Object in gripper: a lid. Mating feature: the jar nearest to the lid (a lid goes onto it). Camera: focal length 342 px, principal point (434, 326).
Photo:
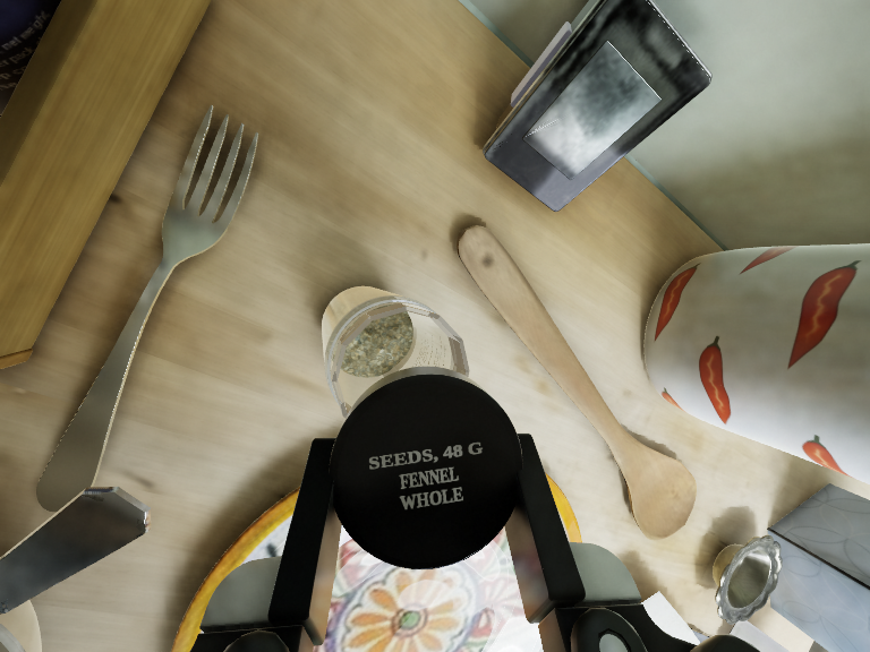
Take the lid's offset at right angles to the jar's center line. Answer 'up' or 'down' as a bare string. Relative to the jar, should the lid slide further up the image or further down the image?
up
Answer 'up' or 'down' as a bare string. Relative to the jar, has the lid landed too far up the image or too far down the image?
down
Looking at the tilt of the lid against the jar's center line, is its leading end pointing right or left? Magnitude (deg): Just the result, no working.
13.0° right
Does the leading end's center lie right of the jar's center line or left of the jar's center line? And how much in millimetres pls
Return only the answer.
3 mm right
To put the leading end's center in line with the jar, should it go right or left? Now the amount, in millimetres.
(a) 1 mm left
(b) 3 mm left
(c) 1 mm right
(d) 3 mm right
b
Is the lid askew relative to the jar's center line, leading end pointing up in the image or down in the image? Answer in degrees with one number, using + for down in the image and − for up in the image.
8.4
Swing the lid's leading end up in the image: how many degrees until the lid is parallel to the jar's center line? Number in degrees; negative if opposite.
8.4
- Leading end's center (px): (424, 451)
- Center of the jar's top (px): (405, 376)
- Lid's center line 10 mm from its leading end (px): (427, 466)
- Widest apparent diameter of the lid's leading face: 174 px
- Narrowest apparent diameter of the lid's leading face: 166 px
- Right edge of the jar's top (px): (468, 370)
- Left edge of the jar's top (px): (333, 383)
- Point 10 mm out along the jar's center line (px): (414, 386)
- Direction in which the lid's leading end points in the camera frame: [-0.09, -0.01, 1.00]
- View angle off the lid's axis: 21.0°
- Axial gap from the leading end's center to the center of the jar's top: 11 mm
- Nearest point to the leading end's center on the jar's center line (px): (415, 388)
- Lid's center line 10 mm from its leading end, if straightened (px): (436, 471)
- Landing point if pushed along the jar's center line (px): (414, 433)
